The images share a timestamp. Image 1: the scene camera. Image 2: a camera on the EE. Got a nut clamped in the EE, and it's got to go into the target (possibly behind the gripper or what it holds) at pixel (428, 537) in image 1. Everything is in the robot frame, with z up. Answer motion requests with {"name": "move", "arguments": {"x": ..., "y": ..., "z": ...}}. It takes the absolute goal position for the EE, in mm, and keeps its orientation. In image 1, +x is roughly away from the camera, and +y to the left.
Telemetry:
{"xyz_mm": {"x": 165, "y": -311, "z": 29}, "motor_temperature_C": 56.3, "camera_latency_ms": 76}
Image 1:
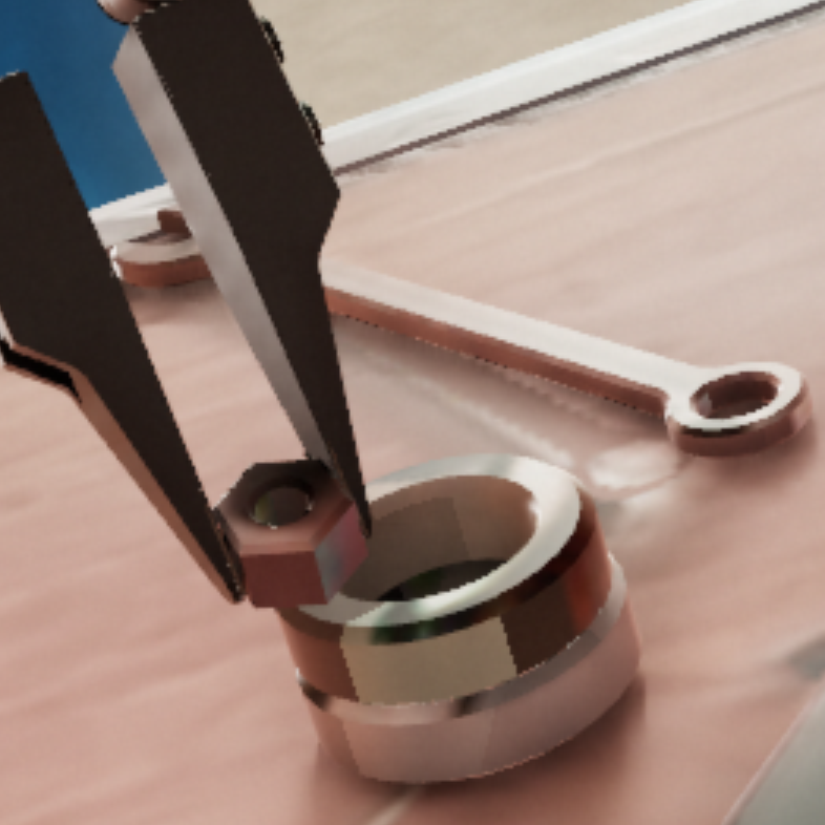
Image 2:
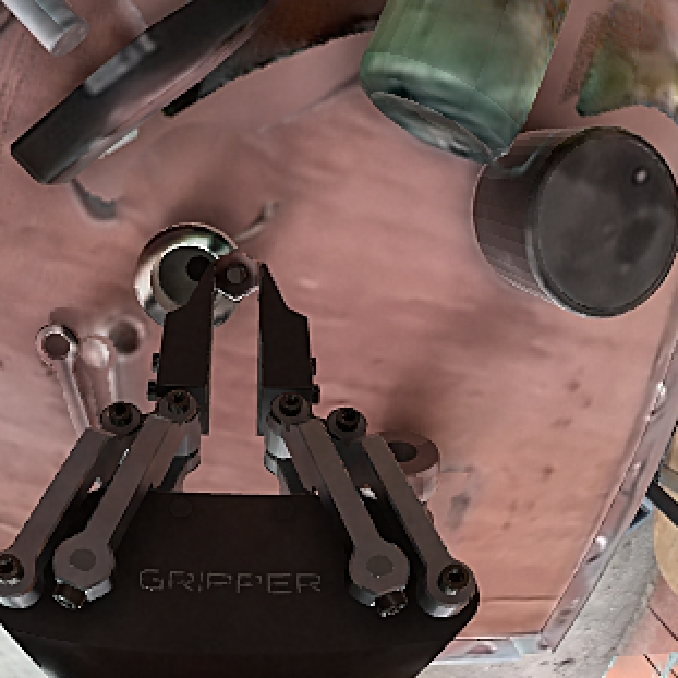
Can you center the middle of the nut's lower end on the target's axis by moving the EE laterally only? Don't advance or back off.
{"name": "move", "arguments": {"x": 172, "y": -326, "z": 29}}

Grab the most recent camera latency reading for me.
76 ms
